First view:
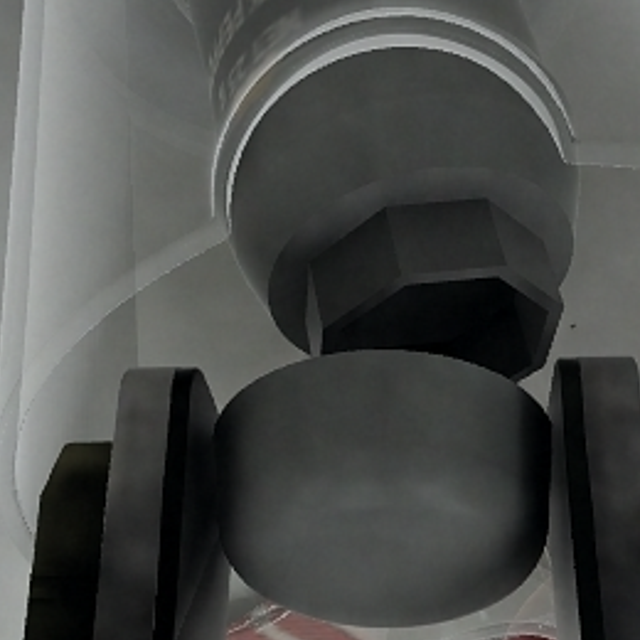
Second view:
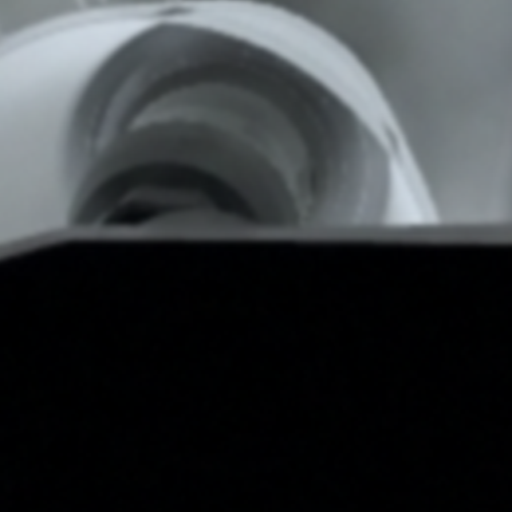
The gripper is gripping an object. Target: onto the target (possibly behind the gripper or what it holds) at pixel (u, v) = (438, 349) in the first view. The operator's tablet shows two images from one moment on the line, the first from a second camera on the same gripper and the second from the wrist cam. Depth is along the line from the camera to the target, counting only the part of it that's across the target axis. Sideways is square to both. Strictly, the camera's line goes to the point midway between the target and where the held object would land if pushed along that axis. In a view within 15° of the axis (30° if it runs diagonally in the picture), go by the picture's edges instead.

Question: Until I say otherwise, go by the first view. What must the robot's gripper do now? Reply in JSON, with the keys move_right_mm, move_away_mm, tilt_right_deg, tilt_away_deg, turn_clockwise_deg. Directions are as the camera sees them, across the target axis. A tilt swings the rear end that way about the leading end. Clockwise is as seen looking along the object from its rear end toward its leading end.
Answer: {"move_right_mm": 7.3, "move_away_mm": 2.6, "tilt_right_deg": 10, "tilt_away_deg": 2, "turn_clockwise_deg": 0}
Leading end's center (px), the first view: [382, 452]
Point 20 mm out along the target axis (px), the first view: [483, 528]
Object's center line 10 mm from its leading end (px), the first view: [381, 549]
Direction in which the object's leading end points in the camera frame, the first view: [0.03, -0.85, 0.52]
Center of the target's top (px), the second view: [156, 279]
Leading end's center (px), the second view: [196, 319]
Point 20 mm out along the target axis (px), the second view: [127, 331]
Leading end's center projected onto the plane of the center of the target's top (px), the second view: [209, 290]
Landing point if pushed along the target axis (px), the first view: [361, 351]

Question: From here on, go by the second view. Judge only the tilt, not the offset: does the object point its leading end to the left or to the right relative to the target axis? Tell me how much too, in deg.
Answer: Left, 9.9°
